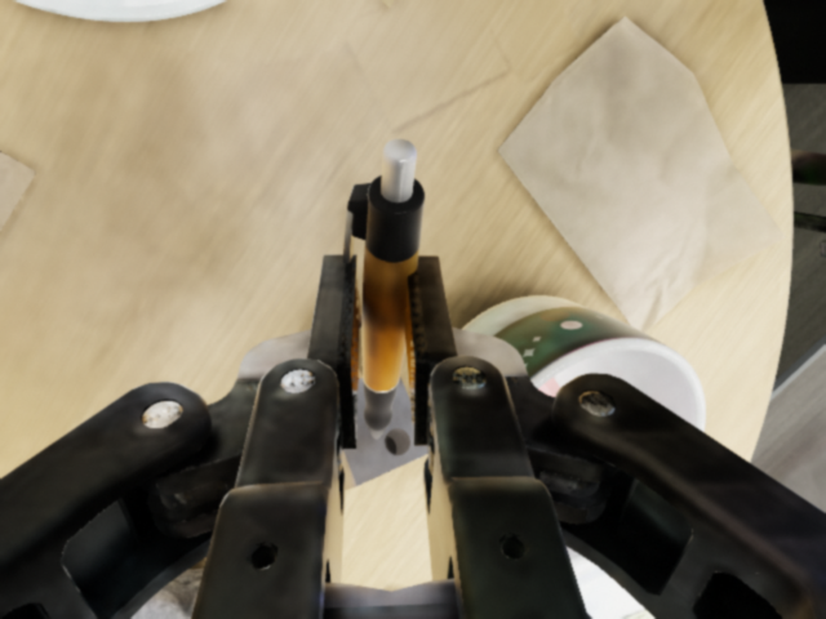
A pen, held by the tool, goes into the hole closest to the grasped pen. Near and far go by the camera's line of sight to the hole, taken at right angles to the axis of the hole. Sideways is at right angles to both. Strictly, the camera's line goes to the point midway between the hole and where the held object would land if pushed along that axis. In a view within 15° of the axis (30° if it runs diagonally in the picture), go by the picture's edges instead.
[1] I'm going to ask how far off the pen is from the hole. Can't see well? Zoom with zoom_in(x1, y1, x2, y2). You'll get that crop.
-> zoom_in(300, 370, 430, 500)
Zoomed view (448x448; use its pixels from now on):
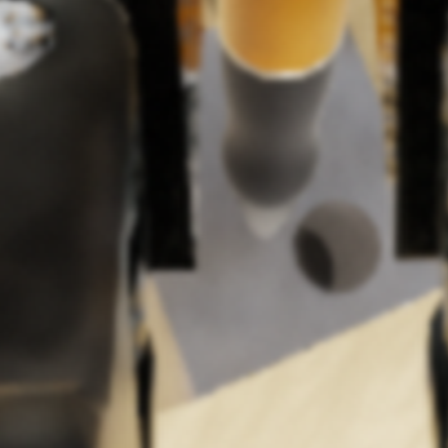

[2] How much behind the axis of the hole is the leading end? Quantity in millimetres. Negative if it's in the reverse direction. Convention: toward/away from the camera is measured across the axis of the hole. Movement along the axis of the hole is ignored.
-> -8

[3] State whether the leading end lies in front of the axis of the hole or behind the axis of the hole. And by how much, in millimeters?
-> 8 mm in front

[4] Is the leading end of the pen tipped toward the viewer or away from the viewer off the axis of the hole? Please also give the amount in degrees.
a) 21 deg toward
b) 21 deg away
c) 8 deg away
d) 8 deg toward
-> c

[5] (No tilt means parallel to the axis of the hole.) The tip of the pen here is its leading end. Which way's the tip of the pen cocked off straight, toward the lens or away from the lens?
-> Away

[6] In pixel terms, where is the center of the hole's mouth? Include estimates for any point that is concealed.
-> (338, 246)

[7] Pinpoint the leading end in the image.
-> (264, 226)

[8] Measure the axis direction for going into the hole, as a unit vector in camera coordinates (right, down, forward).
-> [-0.33, 0.37, 0.87]

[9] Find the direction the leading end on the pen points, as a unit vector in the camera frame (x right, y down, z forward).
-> [-0.08, 0.54, 0.84]

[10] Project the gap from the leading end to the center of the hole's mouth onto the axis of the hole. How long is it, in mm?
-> 4 mm

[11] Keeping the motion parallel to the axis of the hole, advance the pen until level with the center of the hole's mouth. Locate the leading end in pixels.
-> (254, 232)

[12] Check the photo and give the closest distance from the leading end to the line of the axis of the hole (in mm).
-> 10
